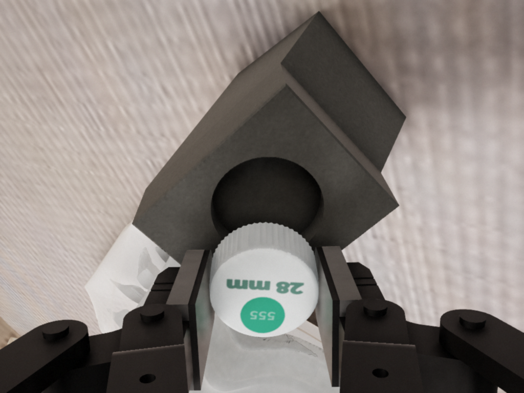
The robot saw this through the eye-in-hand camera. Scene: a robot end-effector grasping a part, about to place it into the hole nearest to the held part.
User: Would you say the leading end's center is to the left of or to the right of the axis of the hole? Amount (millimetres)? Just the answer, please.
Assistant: left, 2.1 mm
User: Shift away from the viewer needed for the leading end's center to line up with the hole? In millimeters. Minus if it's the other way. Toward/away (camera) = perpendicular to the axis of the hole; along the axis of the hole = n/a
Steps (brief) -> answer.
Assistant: Leading end at [263, 268], hole at [267, 209]
Gap along the axis ≈ 4.2 mm
Pushed straight in, it lands at [263, 260]
Its miss has a component of 50.3 px away from the viewer
Scale that way ≈ 2.97 px/mm
Offset = 50.3 / 2.97 = 16.9 mm
=> -16.9
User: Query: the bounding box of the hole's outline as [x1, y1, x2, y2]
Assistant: [210, 157, 323, 258]
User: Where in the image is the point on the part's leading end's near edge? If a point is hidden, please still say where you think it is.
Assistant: [260, 221]
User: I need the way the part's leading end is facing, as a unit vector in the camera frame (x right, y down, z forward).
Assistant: [-0.01, -0.43, 0.90]
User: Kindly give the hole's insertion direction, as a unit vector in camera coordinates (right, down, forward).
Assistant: [-0.02, -0.43, 0.90]
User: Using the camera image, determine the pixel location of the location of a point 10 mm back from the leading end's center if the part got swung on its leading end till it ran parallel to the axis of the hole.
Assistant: [264, 287]
